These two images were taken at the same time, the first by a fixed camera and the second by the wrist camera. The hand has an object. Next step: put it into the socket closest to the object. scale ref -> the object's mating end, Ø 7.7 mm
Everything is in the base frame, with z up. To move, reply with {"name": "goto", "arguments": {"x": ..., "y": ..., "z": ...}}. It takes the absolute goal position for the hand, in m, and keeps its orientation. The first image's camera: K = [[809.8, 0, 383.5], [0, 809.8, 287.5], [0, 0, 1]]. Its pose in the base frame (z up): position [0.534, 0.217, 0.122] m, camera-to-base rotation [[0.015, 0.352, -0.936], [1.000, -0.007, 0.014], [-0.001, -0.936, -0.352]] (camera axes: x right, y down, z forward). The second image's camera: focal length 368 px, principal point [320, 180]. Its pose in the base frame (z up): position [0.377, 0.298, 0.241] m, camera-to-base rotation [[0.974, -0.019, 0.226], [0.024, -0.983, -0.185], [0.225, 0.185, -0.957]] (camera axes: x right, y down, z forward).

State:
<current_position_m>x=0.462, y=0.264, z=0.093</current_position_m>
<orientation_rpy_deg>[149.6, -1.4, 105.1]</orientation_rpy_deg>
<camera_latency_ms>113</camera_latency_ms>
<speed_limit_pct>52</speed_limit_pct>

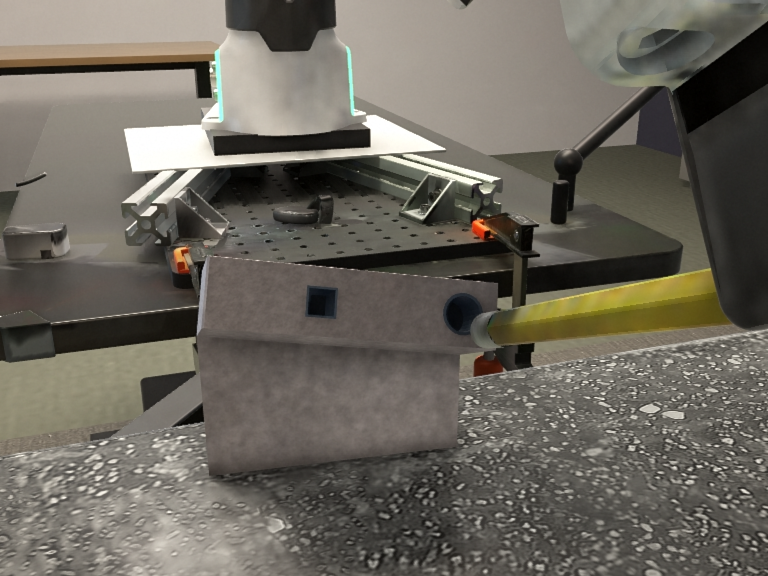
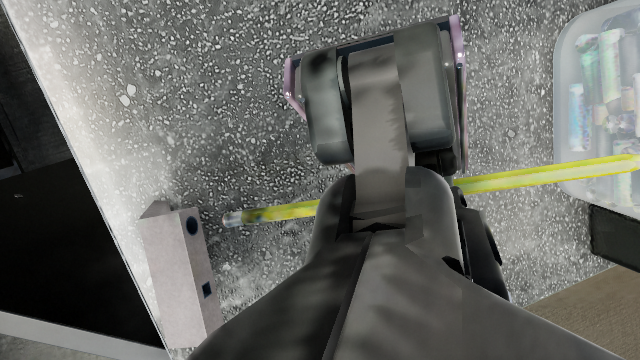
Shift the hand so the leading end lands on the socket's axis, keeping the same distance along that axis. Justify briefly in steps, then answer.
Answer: Now at x=0.462, y=0.264, z=0.093
Move by x=-0.003, y=0.002, z=0.004
x: 0.462 - 0.003 = 0.459
y: 0.264 + 0.002 = 0.266
z: 0.093 + 0.004 = 0.097
So: {"name": "goto", "arguments": {"x": 0.459, "y": 0.266, "z": 0.097}}
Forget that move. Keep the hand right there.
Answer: {"name": "goto", "arguments": {"x": 0.462, "y": 0.264, "z": 0.093}}
